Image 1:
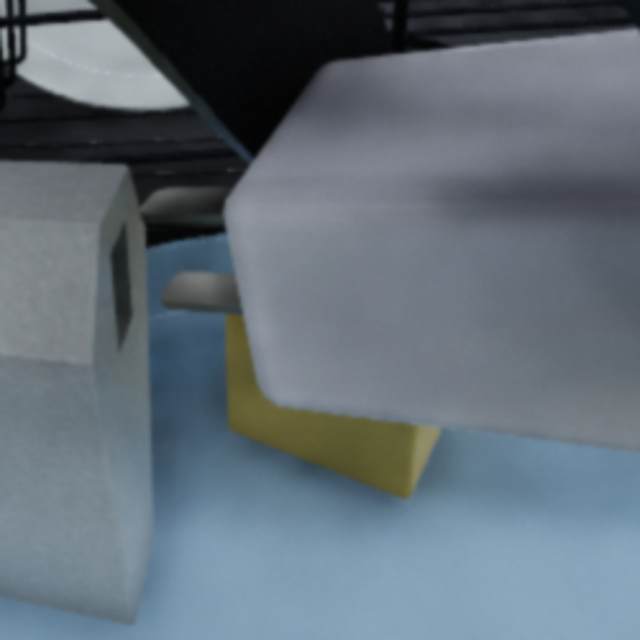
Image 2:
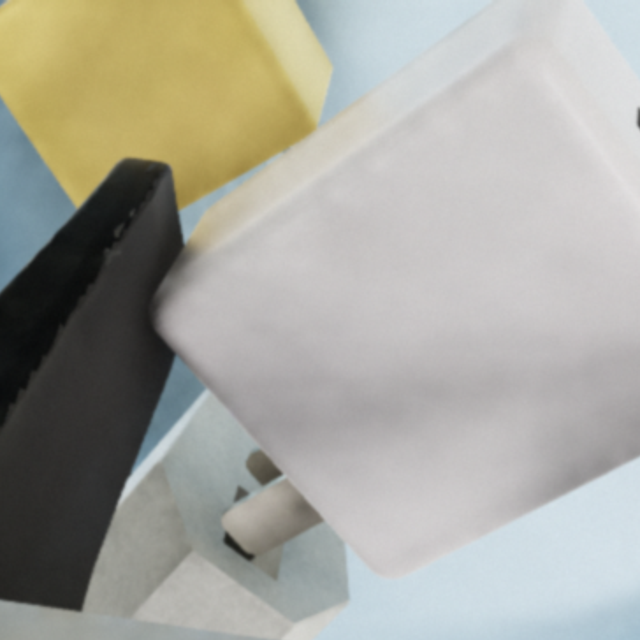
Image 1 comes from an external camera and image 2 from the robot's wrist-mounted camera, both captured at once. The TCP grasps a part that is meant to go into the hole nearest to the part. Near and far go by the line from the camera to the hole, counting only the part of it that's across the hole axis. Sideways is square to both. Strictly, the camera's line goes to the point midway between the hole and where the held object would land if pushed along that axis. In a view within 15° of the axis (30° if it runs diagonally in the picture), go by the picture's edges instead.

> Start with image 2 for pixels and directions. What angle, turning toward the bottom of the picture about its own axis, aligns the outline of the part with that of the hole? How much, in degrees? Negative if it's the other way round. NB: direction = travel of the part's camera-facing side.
0

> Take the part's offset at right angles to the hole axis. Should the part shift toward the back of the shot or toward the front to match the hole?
Toward the back

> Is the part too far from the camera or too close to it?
Too close to the camera, by 4.6 mm.

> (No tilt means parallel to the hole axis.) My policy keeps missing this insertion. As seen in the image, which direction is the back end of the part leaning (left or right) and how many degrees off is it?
Right, 14 degrees

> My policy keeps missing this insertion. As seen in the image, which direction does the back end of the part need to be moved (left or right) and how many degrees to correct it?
Left, 14 degrees

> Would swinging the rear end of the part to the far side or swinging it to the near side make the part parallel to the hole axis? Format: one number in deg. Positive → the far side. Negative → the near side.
6

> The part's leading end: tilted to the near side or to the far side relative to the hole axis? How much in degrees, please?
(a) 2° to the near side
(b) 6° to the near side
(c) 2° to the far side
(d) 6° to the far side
d
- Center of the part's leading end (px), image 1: x=157, y=248
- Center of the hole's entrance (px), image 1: x=122, y=287
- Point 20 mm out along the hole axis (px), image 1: x=283, y=299
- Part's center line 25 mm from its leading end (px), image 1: x=359, y=253
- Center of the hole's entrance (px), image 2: x=256, y=531
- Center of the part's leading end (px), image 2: x=247, y=506
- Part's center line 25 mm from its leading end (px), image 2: x=403, y=416
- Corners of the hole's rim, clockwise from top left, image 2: x=238, y=484, x=288, y=521, x=276, y=581, x=223, y=542
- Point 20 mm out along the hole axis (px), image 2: x=355, y=427
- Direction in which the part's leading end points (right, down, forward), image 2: [-0.74, 0.45, 0.50]
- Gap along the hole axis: 4.0 mm
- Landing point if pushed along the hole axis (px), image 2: x=228, y=527
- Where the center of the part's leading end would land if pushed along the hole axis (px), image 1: x=127, y=246
